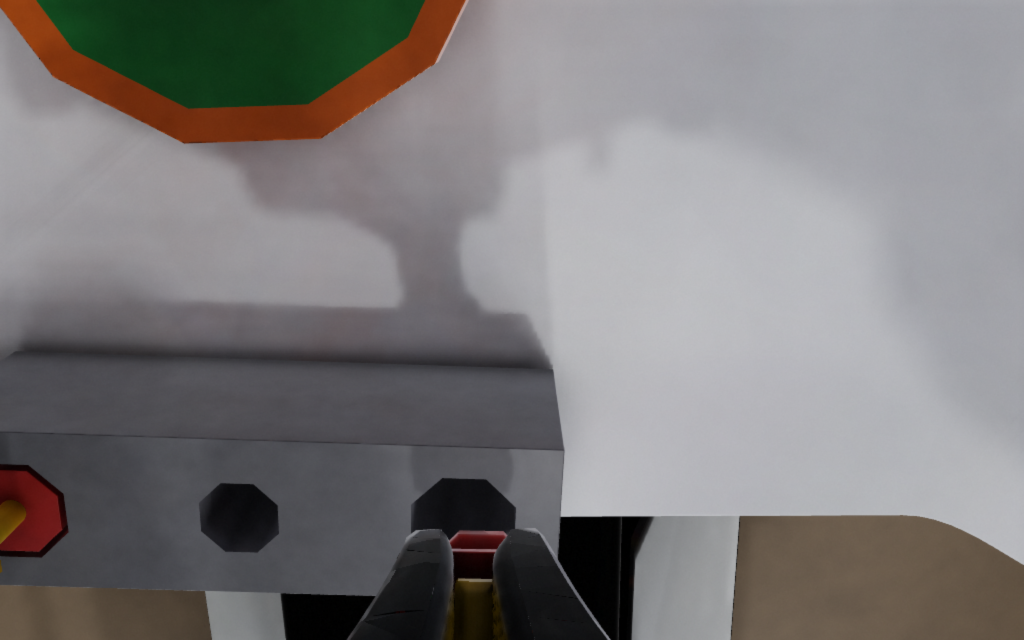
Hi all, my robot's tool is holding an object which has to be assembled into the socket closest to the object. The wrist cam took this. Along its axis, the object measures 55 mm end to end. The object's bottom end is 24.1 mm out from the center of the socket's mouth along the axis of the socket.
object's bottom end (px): (480, 584)
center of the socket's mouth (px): (463, 525)
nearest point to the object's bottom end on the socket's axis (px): (457, 596)
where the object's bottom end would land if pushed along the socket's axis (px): (483, 514)
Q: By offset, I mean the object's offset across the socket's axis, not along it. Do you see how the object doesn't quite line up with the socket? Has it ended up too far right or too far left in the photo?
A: It's ended up too far right.
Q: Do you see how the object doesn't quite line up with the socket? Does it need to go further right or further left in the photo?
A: It needs to go further left.
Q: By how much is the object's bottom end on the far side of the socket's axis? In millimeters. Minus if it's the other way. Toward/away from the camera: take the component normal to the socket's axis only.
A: -2.8
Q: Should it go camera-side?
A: No.
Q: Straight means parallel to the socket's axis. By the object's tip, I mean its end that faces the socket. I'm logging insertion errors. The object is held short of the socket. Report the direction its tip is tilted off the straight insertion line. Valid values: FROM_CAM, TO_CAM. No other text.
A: FROM_CAM
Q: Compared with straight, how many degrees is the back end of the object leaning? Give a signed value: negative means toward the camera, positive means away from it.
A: -28°
